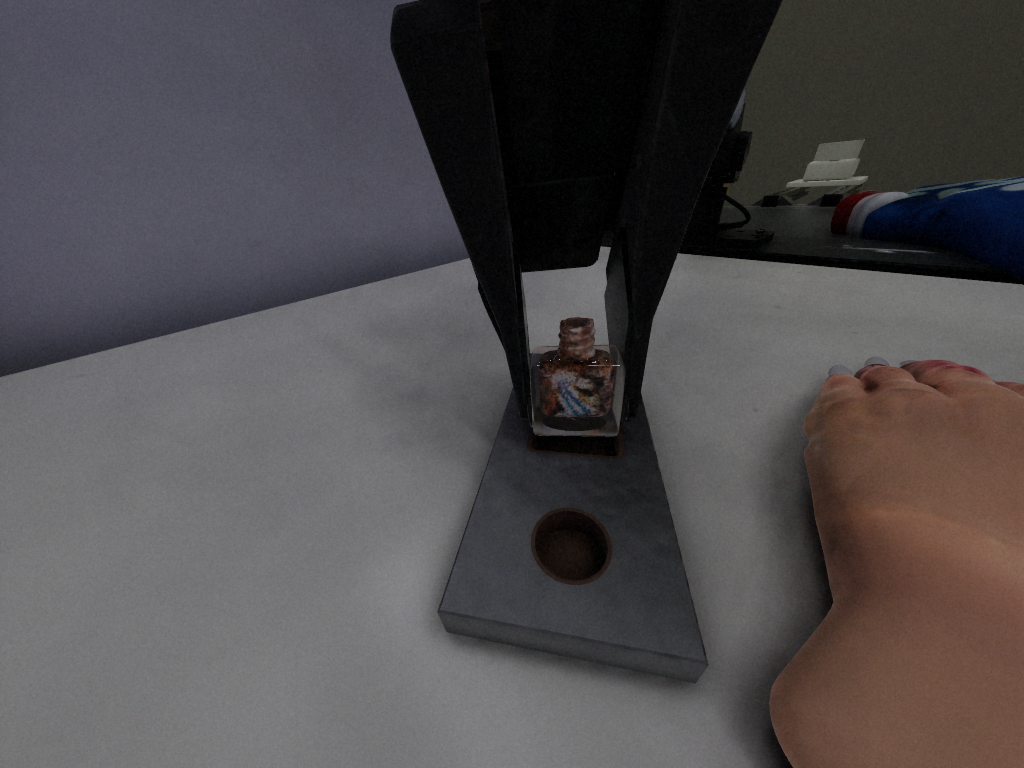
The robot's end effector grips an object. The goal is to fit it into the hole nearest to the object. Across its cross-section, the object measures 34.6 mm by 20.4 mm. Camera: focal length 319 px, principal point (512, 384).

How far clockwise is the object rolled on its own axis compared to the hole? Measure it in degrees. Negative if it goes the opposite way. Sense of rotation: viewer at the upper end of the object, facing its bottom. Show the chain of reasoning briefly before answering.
Across its bottom, its midline runs from (534, 422) to (615, 423)
Matched to the hole, that would run from (534, 420) to (615, 425)
So it's rolled about 5° counterclockwise
So: -5
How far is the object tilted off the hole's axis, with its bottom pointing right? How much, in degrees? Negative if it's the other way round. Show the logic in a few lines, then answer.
Bottom at (573, 422)
30 mm back along its center line: (575, 360)
If it were straight, that would be at (575, 361)
The difference has a component of 0.2 px left
At about 2.68 px/mm, that's 0.2 / 2.68 = 0.1 mm
Its upper end leans asin(0.1 / 30) = 0° that way
So: 0
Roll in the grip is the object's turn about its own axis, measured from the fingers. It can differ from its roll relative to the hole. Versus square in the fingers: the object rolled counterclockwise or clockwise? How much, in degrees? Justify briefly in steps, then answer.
Across its bottom, its midline runs from (534, 422) to (615, 423)
Square in the fingers, that would run from (534, 423) to (614, 422)
So it's rolled about 2° clockwise
So: Clockwise, 2°
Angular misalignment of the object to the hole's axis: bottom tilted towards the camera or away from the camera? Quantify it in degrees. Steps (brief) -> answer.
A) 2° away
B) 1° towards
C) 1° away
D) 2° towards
If it were straight, the object would be seen about 50° from end-on
It's seen about 52° from end-on
Its upper end leans 52 - 50 = 2° away from the camera, so its bottom points towards the camera
So: D
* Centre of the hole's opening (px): (574, 434)
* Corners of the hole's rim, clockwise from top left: (537, 416), (616, 420), (620, 456), (530, 449)
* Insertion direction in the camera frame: [0.08, 0.84, 0.54]
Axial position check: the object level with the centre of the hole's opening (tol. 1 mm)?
No
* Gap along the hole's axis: 8.3 mm
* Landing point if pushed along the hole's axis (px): (573, 437)
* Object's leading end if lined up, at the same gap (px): (575, 420)
